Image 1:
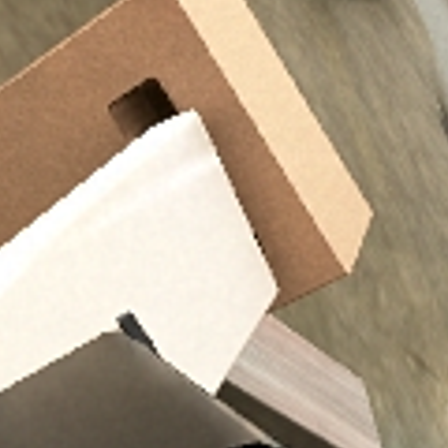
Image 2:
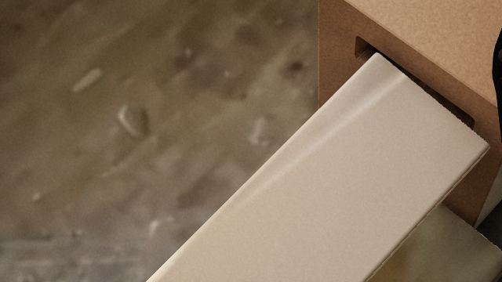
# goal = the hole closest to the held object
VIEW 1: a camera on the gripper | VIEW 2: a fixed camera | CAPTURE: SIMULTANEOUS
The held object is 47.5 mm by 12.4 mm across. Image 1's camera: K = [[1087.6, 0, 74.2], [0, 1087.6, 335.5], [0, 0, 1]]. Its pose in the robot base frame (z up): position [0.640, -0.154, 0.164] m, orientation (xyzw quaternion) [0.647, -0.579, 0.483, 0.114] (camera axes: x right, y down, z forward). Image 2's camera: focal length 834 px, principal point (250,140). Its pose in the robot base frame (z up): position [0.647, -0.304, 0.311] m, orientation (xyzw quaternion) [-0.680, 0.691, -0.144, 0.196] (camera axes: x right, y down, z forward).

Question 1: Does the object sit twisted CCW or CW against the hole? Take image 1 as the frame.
It sits twisted 8° CW.
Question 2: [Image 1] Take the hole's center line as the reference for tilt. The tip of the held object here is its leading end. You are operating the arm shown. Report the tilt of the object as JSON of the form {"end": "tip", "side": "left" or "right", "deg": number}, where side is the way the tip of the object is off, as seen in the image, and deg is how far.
{"end": "tip", "side": "right", "deg": 3}
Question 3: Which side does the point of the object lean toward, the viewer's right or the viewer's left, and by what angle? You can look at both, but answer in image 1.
The viewer's right, 3°
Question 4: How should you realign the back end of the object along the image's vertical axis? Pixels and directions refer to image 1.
Tilt it up
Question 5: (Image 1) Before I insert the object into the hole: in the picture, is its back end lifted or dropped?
Dropped
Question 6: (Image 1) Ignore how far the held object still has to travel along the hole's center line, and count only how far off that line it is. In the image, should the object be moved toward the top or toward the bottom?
Top
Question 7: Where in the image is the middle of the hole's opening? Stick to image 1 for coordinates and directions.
(186,181)
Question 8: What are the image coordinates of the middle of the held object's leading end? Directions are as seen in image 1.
(215,212)
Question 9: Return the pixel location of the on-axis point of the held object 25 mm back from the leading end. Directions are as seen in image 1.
(181,251)
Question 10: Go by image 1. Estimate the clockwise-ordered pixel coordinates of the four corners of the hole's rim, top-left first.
(104,106), (154,73), (268,255), (217,282)
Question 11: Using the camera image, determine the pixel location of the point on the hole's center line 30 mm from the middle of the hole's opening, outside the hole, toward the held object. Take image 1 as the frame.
(149,222)
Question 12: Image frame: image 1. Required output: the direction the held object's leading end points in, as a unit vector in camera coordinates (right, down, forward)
[0.40, -0.43, 0.81]
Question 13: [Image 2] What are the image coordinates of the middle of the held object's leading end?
(429,104)
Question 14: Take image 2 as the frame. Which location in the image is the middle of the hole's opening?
(411,87)
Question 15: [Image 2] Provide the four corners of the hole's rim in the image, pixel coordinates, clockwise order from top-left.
(356,33), (476,119), (468,141), (354,57)
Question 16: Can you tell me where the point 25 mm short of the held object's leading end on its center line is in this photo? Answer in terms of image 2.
(378,157)
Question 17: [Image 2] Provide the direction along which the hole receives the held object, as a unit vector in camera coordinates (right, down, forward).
[0.70, -0.66, 0.29]
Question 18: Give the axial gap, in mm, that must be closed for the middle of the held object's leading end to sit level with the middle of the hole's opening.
3.0 mm
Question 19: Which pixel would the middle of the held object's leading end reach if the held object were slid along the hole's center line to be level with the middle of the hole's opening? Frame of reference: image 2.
(435,98)
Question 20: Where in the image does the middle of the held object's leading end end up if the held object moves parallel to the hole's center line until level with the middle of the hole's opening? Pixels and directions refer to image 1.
(218,208)
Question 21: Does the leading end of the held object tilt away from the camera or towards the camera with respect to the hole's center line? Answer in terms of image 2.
towards
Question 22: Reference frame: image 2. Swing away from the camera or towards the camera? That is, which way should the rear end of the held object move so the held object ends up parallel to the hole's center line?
towards
